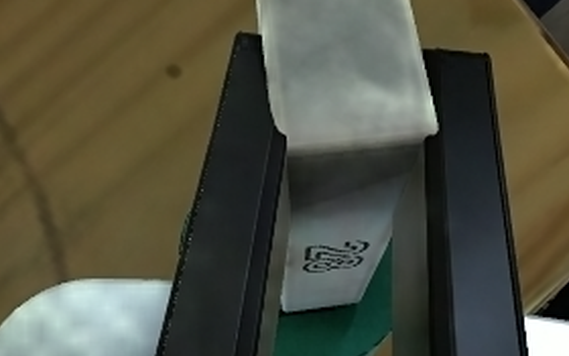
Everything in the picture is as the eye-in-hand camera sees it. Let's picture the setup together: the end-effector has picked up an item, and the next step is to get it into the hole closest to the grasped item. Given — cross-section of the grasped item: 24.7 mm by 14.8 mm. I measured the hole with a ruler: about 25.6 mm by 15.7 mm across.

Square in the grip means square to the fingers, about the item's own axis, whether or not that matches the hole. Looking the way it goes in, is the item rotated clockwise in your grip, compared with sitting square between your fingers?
No
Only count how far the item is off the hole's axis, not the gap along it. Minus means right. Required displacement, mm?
2.6 mm
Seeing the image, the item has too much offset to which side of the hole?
The right
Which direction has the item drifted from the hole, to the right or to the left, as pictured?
It has drifted to the right.
